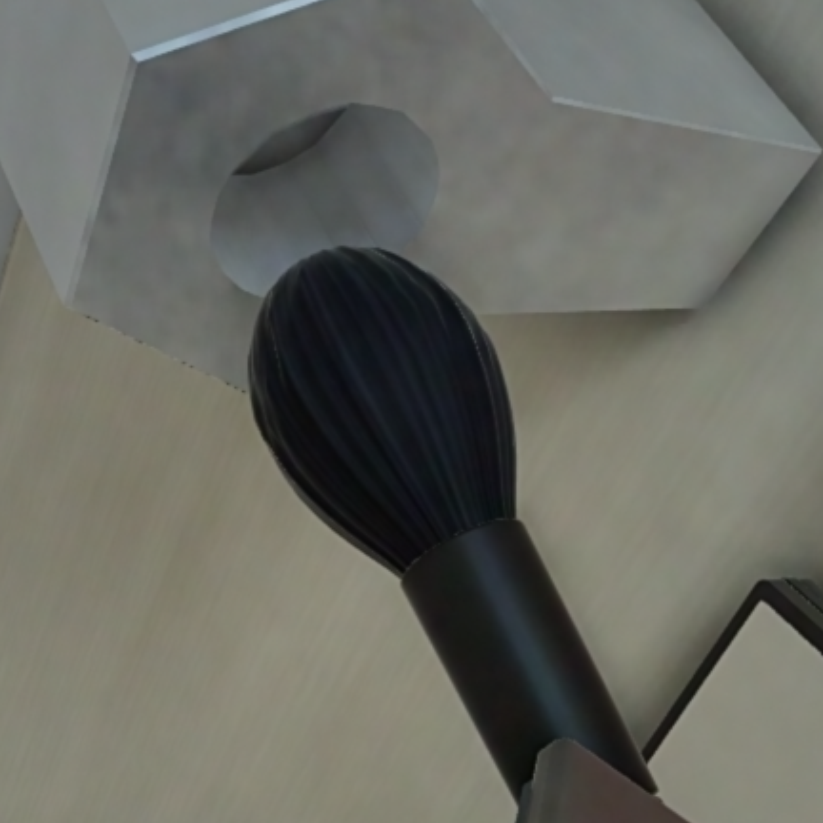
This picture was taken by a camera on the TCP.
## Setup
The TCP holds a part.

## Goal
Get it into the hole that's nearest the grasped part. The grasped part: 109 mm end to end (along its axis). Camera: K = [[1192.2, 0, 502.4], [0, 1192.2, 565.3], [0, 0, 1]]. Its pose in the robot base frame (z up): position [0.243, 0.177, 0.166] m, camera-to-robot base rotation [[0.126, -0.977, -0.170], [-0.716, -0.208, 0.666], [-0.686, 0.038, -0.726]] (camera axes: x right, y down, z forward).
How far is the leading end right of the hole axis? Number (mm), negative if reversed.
-5.0
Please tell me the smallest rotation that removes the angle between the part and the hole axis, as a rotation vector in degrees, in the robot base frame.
[-3, 3, 6]
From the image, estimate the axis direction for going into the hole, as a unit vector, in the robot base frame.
[0.66, 0.75, 0.00]
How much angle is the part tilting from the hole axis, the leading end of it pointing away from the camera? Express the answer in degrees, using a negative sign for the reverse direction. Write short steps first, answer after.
If it were straight, the part would be seen about 51° from end-on
It's seen about 58° from end-on
Its tail end leans 58 - 51 = 7° away from the camera, so its leading end points towards the camera
Answer: -7
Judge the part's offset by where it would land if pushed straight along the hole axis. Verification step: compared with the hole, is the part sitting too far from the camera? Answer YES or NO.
YES
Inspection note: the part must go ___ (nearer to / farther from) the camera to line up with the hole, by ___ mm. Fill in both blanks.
Nearer to, 2.1 mm
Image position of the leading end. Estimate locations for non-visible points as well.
(314, 272)
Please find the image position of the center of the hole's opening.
(329, 209)
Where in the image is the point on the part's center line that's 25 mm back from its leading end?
(408, 452)
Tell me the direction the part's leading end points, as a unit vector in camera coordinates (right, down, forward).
[-0.45, -0.85, 0.28]
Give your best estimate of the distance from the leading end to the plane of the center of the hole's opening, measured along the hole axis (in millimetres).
4.9
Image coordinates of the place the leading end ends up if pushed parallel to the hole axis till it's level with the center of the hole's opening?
(298, 242)
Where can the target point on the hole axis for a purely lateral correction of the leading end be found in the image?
(347, 239)
